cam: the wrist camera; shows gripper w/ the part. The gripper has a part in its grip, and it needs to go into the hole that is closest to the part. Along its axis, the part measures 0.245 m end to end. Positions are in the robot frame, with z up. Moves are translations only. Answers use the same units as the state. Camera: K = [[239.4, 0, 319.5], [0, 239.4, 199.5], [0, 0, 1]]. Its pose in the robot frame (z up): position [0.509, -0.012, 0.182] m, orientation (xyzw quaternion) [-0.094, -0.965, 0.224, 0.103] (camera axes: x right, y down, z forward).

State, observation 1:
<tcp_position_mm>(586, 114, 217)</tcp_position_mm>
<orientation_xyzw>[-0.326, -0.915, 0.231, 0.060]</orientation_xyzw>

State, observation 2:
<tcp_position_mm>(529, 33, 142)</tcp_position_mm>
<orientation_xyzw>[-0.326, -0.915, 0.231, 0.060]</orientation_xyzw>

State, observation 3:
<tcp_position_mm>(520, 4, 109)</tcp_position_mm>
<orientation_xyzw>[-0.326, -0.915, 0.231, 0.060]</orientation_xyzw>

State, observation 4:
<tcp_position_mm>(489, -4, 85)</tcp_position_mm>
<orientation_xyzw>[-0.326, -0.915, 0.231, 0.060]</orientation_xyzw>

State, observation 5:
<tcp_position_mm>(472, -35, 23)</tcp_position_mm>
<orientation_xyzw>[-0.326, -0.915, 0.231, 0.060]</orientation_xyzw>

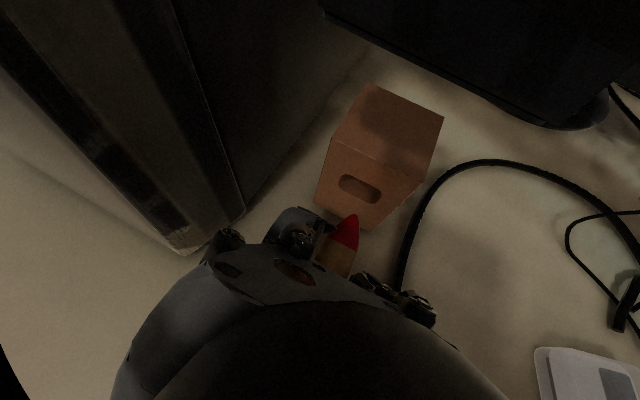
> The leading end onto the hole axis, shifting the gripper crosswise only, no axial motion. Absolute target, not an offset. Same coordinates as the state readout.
(477, -39, 38)
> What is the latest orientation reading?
[-0.326, -0.915, 0.231, 0.060]
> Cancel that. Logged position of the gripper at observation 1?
(586, 114, 217)
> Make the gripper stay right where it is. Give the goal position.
(472, -35, 23)
